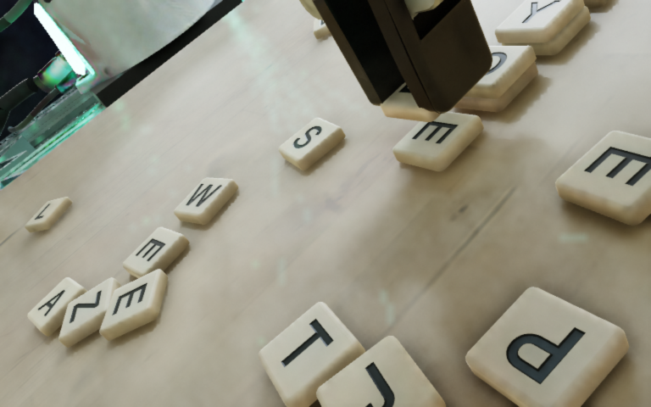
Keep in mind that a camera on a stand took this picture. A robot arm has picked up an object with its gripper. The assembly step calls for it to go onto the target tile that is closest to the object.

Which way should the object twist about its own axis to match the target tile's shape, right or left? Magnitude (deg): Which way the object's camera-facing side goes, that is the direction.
left, 1 deg
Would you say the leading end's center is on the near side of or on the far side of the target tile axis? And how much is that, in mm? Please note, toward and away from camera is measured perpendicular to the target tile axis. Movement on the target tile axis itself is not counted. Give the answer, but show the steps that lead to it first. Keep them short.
Leading end at (429, 97), target tile at (433, 132)
Gap along the axis ≈ 10.2 mm
Pushed straight on, it lands at (444, 127)
Its miss has a component of 0.7 px to the near side
Scale that way ≈ 1.86 px/mm
Offset = 0.7 / 1.86 = 0.4 mm
=> near side, 0.4 mm
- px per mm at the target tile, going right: 3.7
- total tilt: 1 deg
